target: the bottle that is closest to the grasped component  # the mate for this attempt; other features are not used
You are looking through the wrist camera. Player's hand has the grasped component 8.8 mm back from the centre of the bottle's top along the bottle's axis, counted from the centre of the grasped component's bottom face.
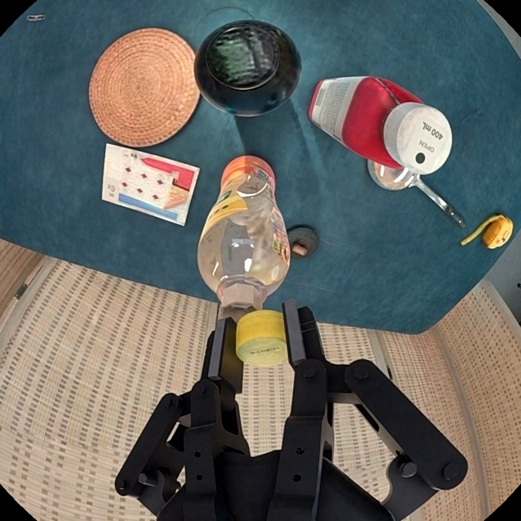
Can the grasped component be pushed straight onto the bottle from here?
Not yet. Swing the grasped component's rear end 3° away from the camera, pivoting on its leading end. Move the grasped component 13.2 mm left. Then guide it straight on.
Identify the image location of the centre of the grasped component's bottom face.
[264, 327]
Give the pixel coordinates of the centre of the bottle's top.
[240, 314]
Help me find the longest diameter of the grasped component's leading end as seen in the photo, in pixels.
55 px
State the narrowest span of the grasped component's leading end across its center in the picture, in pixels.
32 px
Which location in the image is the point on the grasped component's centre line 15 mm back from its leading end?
[265, 350]
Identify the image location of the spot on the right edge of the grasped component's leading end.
[291, 326]
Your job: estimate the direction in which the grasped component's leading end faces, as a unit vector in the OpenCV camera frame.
[-0.03, -0.60, 0.80]
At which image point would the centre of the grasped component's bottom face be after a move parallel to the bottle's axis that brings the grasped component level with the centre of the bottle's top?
[263, 314]
